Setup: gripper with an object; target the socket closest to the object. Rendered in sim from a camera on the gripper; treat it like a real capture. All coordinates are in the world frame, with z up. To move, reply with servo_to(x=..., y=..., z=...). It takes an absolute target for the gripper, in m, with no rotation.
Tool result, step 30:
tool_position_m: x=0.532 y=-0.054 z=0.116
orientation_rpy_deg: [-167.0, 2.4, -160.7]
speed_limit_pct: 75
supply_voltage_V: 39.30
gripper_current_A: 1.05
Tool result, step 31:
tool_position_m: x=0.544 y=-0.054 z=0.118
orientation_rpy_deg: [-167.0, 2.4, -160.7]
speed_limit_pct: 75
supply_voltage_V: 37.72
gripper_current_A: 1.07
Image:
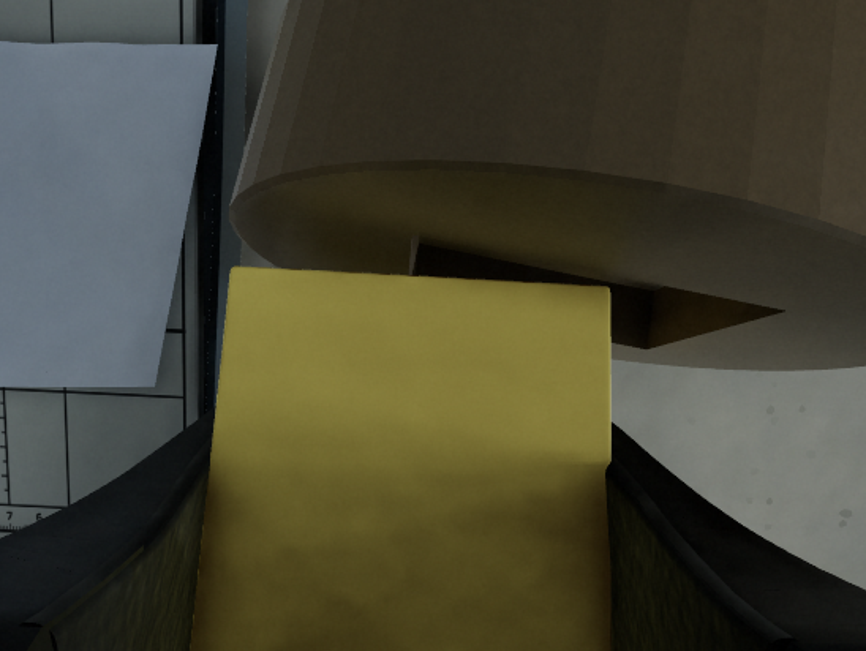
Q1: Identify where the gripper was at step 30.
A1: x=0.532 y=-0.054 z=0.116
